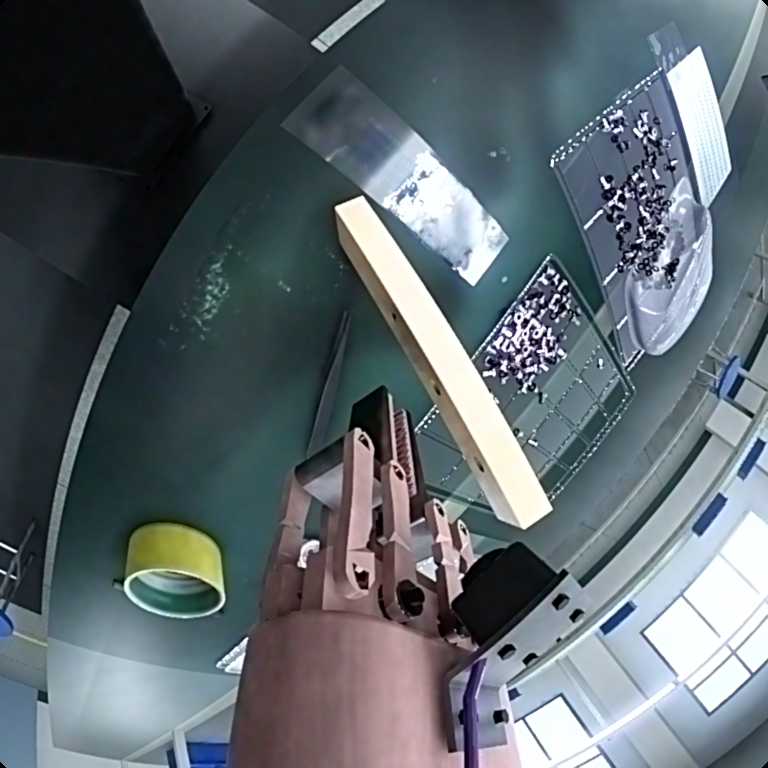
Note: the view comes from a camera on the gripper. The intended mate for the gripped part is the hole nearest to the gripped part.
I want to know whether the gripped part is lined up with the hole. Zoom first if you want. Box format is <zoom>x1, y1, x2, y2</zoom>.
<zoom>370, 350, 470, 450</zoom>
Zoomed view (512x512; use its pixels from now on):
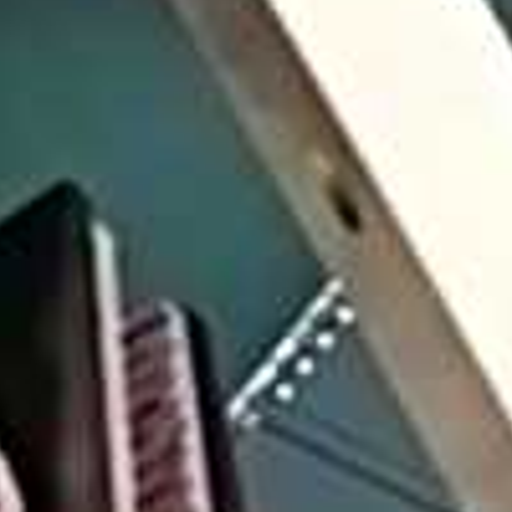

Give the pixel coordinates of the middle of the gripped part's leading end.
[118, 313]

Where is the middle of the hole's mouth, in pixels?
[336, 192]

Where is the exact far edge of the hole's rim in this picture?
[326, 198]

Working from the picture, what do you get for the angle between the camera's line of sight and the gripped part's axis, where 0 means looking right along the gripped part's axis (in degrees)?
88°

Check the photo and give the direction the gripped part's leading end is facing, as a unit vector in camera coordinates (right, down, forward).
[0.94, -0.33, 0.03]

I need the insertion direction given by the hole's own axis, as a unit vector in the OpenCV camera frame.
[0.88, -0.46, 0.12]

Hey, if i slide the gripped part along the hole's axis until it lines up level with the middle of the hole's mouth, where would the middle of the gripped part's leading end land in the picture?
[323, 202]

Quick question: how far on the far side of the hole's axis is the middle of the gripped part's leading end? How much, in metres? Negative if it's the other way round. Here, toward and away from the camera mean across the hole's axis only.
+0.0068

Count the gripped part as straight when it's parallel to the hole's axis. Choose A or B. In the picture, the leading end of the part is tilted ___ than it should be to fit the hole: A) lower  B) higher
A
